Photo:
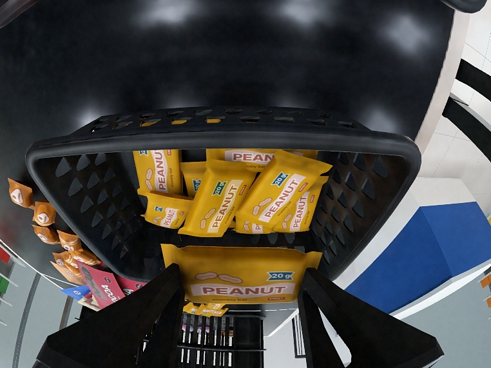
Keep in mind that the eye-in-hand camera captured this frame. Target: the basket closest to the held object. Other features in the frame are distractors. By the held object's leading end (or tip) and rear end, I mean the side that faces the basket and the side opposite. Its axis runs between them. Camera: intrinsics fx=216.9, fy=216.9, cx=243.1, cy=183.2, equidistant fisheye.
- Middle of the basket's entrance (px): x=211, y=251
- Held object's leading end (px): x=242, y=269
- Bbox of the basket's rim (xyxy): [26, 157, 419, 284]
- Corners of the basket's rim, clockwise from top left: x=26, y=160, x=419, y=157, x=326, y=284, x=124, y=278
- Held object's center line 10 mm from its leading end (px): x=242, y=284
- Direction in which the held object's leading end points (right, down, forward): [0.00, -0.41, 0.91]
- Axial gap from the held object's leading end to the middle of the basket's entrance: 15.7 mm
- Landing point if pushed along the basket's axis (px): x=242, y=242
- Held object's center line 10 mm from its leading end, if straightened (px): x=242, y=288
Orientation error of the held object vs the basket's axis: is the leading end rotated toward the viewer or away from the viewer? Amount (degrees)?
20 deg away
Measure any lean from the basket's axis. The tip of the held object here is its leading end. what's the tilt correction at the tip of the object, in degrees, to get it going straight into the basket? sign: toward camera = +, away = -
+20°
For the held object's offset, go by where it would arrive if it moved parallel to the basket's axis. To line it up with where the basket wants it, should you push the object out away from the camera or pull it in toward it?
Push out
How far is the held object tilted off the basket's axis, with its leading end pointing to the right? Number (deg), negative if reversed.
+2
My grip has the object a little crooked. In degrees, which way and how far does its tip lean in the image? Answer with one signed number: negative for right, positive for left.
-2°
